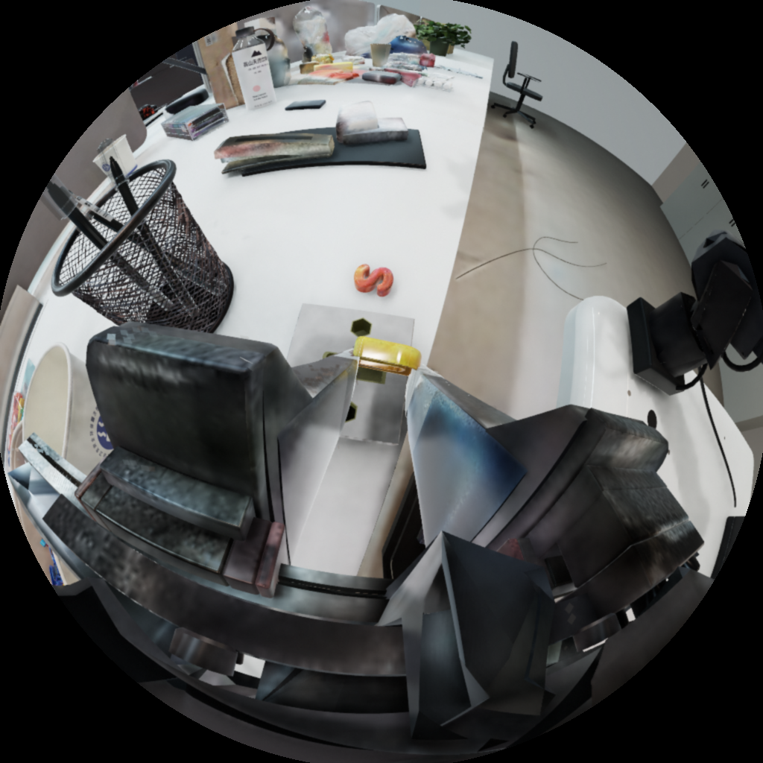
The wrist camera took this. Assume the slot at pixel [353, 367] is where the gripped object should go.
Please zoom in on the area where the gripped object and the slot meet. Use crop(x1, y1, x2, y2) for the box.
crop(280, 270, 480, 470)
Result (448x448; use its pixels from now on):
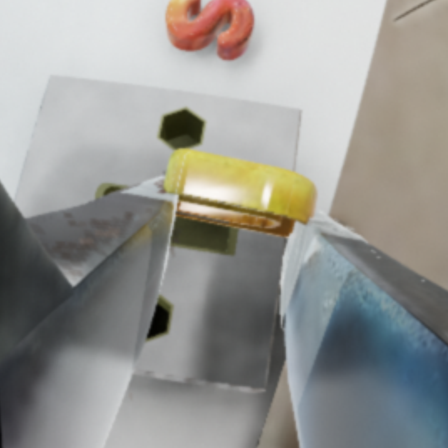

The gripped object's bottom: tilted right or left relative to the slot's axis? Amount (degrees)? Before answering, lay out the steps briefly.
Bottom at (232, 207)
20 mm back along its center line: (247, 182)
If it were straight, that would be at (239, 162)
The difference has a component of 7.5 px right
At about 6.86 px/mm, that's 7.5 / 6.86 = 1.1 mm
Its upper end leans asin(1.1 / 20) = 3° that way, so its bottom points left
Final answer: 3 deg left

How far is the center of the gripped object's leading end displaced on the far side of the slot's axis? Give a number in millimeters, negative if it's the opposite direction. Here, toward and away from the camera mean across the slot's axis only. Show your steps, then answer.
Bottom at (232, 207), slot at (164, 217)
Gap along the axis ≈ 16.2 mm
Pushed straight in, it lands at (227, 233)
Its miss has a component of 15.5 px closer to the camera
Scale that way ≈ 4.67 px/mm
Offset = 15.5 / 4.67 = 3.3 mm
Final answer: -3.3

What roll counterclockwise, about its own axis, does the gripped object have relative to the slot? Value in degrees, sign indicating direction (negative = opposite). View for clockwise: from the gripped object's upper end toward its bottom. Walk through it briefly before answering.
Across its bottom, its midline runs from (167, 194) to (295, 219)
Matched to the slot, that would run from (167, 195) to (295, 218)
So it's rolled about 1° clockwise
Final answer: -1

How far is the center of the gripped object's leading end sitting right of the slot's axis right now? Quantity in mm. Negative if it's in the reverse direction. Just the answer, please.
12.8

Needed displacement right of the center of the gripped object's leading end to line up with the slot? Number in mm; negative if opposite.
-12.8

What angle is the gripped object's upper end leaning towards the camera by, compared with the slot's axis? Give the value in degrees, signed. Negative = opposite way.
9
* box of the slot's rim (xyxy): [94, 185, 234, 252]
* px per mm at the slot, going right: 4.9
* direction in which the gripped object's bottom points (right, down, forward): [-0.11, 0.11, 0.99]
